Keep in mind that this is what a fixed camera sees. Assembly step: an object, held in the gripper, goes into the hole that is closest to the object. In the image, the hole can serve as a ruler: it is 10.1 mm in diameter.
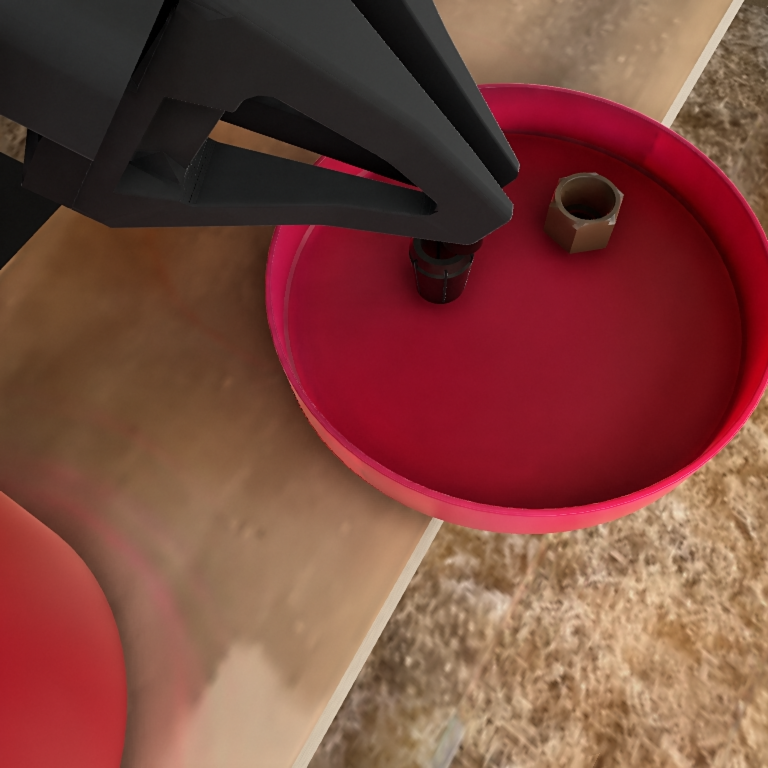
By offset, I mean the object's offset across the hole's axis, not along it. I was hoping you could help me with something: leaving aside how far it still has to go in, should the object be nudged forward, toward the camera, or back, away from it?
back

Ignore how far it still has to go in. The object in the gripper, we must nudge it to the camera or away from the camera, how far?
Away from the camera, 1 mm.

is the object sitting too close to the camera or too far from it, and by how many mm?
too close to the camera, 1 mm

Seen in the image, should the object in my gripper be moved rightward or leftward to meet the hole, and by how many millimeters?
Leftward, 5 mm
